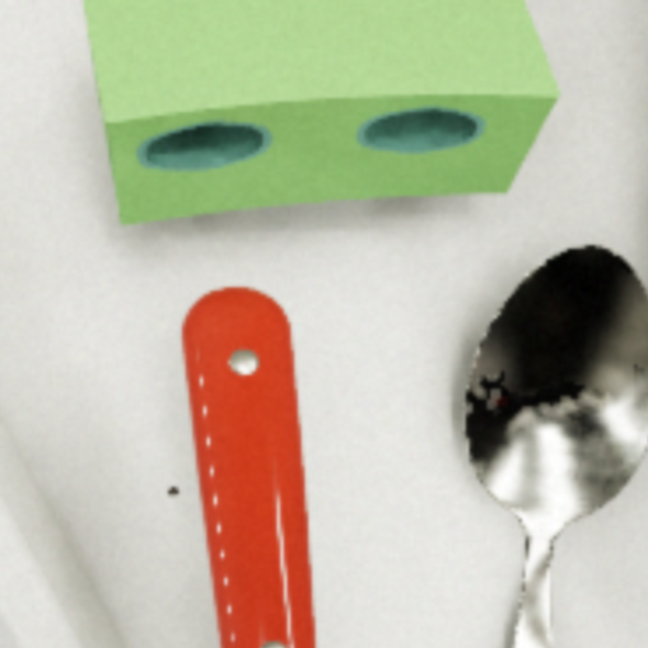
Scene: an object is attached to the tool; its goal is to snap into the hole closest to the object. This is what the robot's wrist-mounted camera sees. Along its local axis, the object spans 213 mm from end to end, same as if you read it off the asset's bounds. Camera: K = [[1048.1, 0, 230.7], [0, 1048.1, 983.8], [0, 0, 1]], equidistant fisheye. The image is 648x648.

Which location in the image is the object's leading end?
(231, 288)
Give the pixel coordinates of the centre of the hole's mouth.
(204, 146)
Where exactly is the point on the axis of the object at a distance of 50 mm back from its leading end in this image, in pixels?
(259, 558)
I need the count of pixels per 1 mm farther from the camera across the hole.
3.1
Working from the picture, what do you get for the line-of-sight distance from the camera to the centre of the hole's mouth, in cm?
19.4 cm
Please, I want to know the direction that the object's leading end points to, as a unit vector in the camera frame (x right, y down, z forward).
[-0.09, -0.97, -0.21]
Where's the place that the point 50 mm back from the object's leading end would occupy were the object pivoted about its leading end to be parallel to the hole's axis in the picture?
(282, 554)
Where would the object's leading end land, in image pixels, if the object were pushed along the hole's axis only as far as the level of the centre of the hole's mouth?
(209, 182)
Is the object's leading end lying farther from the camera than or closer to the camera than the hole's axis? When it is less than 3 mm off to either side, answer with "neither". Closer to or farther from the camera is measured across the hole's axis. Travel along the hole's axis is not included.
farther
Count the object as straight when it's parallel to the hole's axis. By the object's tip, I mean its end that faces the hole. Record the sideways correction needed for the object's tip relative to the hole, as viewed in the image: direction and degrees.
Left, 4°
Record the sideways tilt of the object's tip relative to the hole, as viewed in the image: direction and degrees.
Right, 4°
